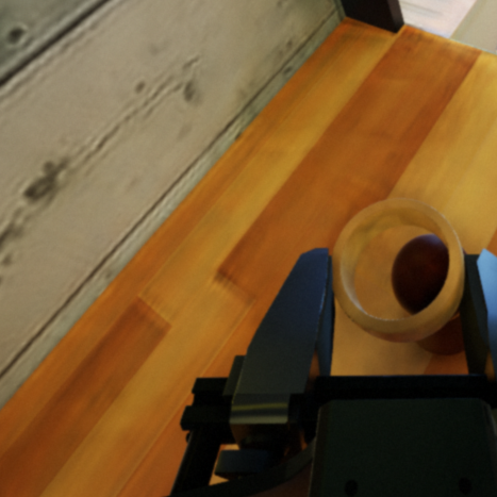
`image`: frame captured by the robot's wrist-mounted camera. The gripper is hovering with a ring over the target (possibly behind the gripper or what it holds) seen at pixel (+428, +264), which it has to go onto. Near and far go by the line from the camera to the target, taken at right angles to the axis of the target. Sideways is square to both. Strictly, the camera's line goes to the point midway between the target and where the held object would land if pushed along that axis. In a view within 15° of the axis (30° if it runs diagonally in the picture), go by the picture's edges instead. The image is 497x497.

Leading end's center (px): [403, 274]
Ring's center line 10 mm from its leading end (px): [397, 265]
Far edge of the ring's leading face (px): [382, 221]
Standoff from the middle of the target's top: 3.6 mm
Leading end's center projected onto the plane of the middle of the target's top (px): [405, 277]
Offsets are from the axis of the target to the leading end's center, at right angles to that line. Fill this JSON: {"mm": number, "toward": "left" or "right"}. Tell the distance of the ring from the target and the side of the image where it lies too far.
{"mm": 8.9, "toward": "left"}
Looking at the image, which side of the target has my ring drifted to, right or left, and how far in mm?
Left, 8.9 mm
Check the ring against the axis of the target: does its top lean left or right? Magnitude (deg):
2° left
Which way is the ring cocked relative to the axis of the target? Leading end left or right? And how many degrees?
2° right
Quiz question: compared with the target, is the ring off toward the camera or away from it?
Toward it
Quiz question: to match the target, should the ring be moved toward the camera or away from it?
Away from it
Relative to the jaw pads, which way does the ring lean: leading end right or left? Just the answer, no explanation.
Right
